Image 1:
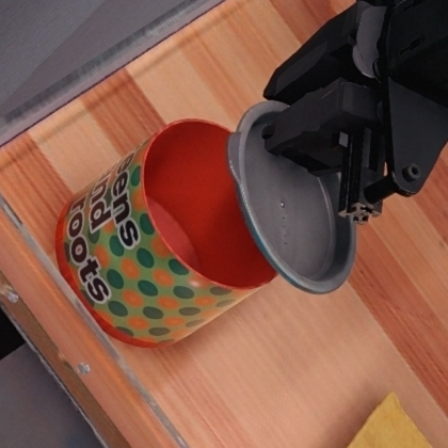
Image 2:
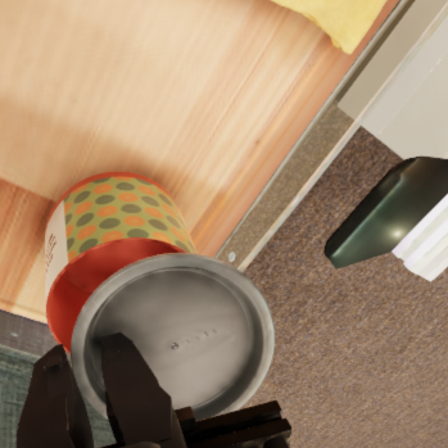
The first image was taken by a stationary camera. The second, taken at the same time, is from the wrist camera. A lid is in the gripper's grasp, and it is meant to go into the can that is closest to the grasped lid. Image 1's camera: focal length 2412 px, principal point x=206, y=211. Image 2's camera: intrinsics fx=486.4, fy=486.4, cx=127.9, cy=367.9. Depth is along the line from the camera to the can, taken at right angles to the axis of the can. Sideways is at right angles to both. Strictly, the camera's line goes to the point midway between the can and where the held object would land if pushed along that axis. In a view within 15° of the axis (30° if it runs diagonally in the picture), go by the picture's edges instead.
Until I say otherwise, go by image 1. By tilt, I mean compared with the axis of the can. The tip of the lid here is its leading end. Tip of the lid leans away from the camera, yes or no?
No

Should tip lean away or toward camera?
away

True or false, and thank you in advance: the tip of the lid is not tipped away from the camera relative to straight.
True

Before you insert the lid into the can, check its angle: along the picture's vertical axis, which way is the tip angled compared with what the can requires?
Up

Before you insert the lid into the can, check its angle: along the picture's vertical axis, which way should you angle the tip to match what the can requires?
Down

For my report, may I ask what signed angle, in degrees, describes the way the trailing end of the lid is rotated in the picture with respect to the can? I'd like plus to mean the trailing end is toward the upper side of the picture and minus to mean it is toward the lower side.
-12°

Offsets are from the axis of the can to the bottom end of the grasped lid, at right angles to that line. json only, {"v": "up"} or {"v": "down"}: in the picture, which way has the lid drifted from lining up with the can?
{"v": "down"}

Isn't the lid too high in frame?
No
